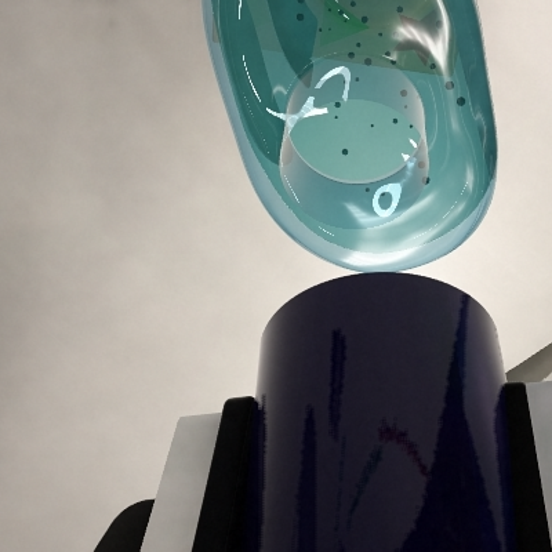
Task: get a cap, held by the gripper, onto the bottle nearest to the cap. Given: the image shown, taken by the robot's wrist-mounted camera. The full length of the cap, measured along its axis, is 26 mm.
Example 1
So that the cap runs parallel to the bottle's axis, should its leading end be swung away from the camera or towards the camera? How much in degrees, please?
away, 9°

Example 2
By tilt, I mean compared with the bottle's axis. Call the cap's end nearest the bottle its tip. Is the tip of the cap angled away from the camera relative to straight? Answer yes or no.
no

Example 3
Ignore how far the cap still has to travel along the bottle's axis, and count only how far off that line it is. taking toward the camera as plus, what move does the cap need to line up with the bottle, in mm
+10.9 mm

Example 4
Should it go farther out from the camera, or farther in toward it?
Farther in toward the camera, 10.9 mm.

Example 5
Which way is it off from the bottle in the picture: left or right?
Right
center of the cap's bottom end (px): (379, 350)
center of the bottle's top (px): (351, 121)
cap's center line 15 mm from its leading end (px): (386, 496)
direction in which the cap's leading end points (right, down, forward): [-0.03, -0.73, 0.68]
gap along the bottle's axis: 25.1 mm
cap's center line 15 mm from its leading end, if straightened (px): (382, 479)
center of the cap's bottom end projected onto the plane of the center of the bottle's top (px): (375, 205)
